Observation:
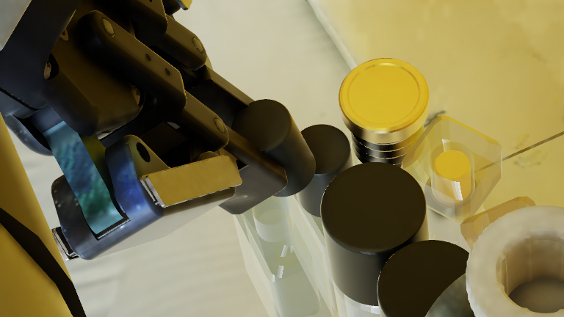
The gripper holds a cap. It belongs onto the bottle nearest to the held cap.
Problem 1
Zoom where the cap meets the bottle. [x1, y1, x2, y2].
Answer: [230, 130, 390, 290]
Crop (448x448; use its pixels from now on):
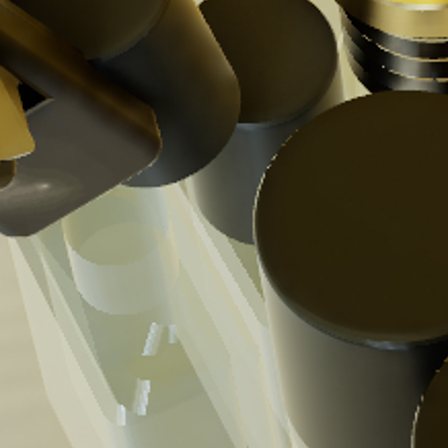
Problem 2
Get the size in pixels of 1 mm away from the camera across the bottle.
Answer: 7.5
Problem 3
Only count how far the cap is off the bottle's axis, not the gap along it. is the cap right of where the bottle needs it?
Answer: yes
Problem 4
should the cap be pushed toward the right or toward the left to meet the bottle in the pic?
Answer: toward the left
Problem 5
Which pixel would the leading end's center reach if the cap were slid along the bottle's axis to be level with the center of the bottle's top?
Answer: [175, 203]
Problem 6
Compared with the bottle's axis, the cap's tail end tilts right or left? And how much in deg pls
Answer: 11° left
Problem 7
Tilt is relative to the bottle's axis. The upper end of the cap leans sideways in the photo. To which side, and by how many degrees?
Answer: Left, 11°
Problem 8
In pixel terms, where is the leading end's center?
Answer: [158, 112]
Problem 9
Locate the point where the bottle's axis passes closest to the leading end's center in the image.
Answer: [96, 128]
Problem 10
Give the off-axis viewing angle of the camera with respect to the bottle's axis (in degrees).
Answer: 31
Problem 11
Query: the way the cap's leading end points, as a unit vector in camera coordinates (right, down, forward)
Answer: [0.29, 0.50, 0.82]
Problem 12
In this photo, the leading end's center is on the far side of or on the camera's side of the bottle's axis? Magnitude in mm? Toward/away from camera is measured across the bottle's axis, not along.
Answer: 0.4 mm to the far side
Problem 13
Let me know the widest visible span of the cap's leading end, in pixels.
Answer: 172
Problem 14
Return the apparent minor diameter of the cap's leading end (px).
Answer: 140
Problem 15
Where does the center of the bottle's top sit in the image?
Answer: [115, 219]
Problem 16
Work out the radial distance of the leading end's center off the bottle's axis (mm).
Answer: 7.1
